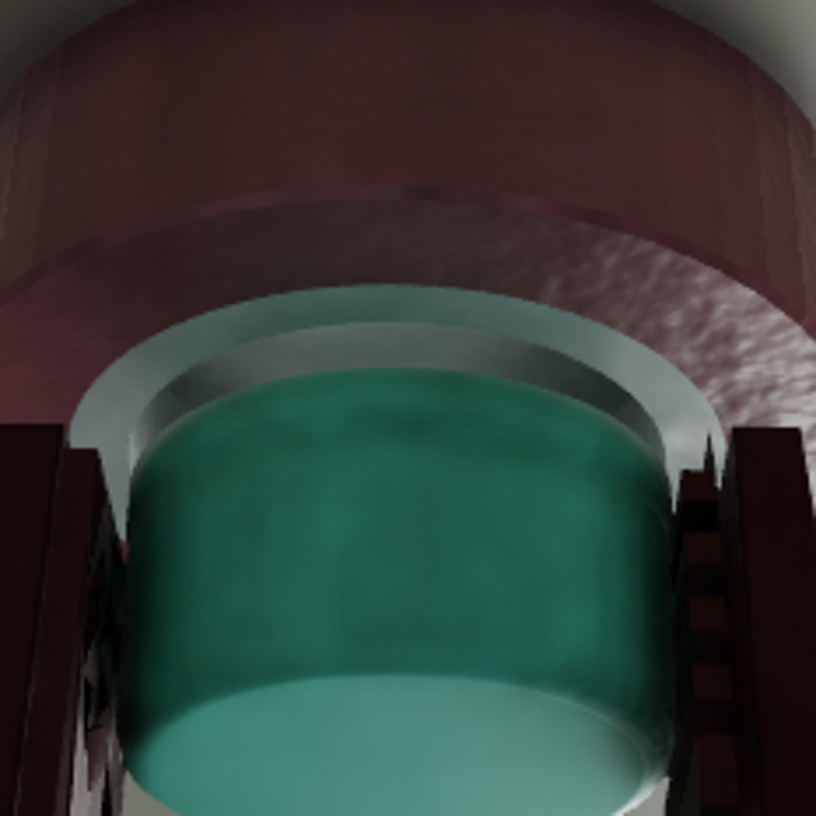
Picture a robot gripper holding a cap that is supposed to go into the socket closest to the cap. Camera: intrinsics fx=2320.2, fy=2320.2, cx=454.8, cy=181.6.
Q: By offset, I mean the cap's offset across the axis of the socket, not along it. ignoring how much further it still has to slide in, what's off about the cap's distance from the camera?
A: it's too close
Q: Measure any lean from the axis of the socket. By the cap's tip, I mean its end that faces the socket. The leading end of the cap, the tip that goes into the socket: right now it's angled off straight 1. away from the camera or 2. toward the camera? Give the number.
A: 2
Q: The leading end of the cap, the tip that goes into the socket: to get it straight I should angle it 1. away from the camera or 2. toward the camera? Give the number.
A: 1
